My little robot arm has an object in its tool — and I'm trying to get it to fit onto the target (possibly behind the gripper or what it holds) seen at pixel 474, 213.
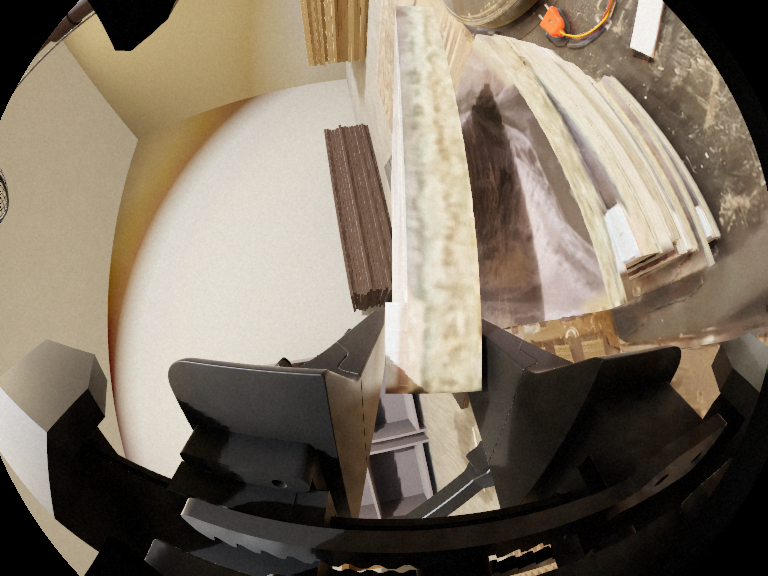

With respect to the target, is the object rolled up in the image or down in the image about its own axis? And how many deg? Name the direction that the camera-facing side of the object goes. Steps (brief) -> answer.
Across its leading end, its midline runs from [418, 119] to [428, 360]
Matched to the target, that would run from [417, 121] to [428, 360]
So it's rolled about 1° down in the image
Answer: down, 1°
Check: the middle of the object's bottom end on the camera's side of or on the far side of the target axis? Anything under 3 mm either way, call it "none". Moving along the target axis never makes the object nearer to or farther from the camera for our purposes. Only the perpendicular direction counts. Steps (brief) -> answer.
Leading end at [424, 220], target at [474, 213]
Gap along the axis ≈ 49.7 mm
Pushed straight on, it lands at [488, 212]
Its miss has a component of 13.2 px towards the camera
Scale that way ≈ 0.59 px/mm
Offset = 13.2 / 0.59 = 22.4 mm
Answer: camera's side
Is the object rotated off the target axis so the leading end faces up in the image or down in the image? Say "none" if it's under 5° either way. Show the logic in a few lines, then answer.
Leading end at [424, 220]
20 mm back along its center line: [395, 220]
If it were straight, that would be at [396, 224]
The difference has a component of 4.4 px up in the image
At about 1.47 px/mm, that's 4.4 / 1.47 = 3.0 mm
Its back end leans asin(3.0 / 20) = 9° that way, so its leading end points down in the image
Answer: down
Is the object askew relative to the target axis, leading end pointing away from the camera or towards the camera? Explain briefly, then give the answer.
If it were straight, the object would be seen about 73° from end-on
It's seen about 82° from end-on
Its back end leans 82 - 73 = 9° away from the camera, so its leading end points towards the camera
Answer: towards
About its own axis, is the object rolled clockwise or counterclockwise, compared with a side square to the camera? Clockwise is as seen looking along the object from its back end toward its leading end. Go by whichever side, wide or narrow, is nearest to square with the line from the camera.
counterclockwise
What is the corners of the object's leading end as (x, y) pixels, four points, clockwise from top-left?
[432, 6], [481, 390], [413, 351], [409, 181]
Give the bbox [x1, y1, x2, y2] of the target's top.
[421, 32, 610, 334]
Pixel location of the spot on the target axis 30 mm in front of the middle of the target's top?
[440, 217]
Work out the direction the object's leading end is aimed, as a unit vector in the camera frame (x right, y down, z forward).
[1.00, 0.00, -0.01]
